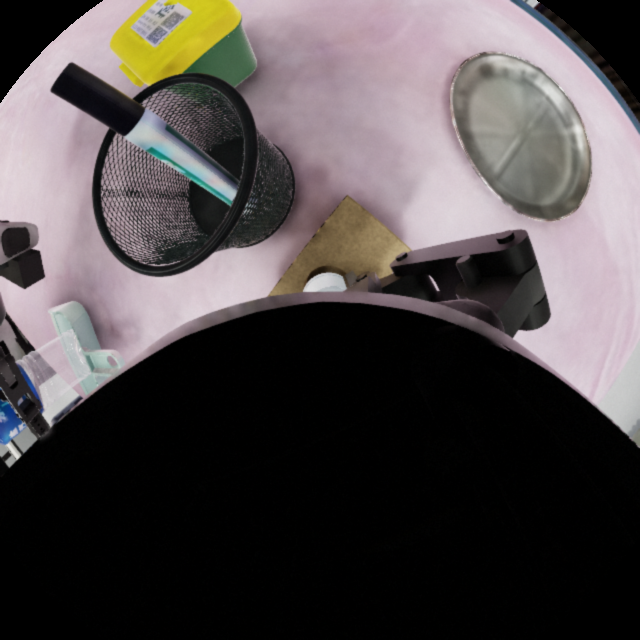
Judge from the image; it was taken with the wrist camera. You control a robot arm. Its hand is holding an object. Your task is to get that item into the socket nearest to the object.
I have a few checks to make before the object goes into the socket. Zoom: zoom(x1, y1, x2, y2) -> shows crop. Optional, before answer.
zoom(280, 250, 390, 360)
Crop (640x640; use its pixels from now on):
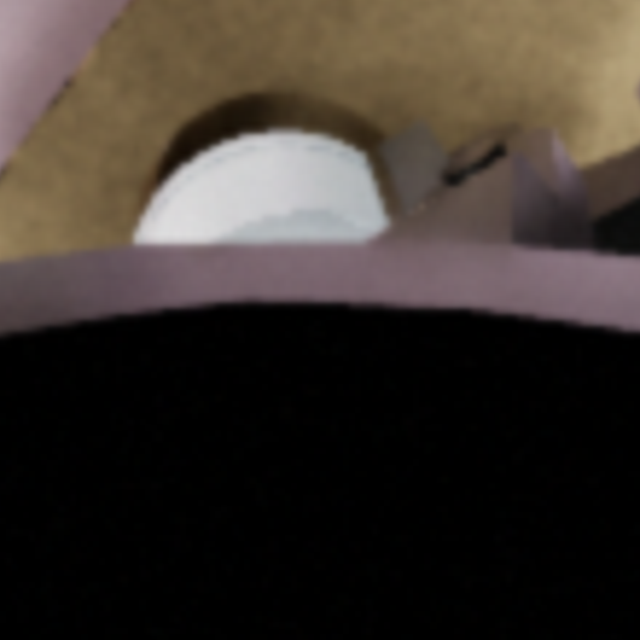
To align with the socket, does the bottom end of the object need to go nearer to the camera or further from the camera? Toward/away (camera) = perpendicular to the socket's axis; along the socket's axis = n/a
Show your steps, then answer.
Leading end at (277, 268), socket at (280, 235)
Gap along the axis ≈ 4.9 mm
Pushed straight in, it lands at (281, 255)
Its miss has a component of 19.1 px further from the camera
Scale that way ≈ 9.23 px/mm
Offset = 19.1 / 9.23 = 2.1 mm
Answer: Nearer
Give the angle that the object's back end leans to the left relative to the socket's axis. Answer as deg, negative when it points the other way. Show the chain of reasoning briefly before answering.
Leading end at (277, 268)
10 mm back along its center line: (289, 312)
If it were straight, that would be at (268, 296)
The difference has a component of 24.9 px to the right
At about 10.47 px/mm, that's 24.9 / 10.47 = 2.4 mm
Its back end leans asin(2.4 / 10) = 14° that way, so its leading end points to the left
Answer: -14
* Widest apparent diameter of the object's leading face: 292 px
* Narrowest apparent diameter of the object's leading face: 260 px
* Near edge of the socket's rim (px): (323, 98)
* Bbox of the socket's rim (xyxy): [136, 92, 424, 371]
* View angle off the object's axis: 26 degrees
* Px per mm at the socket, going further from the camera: 9.3
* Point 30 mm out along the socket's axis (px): (251, 322)
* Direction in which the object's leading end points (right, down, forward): [-0.09, -0.51, 0.86]
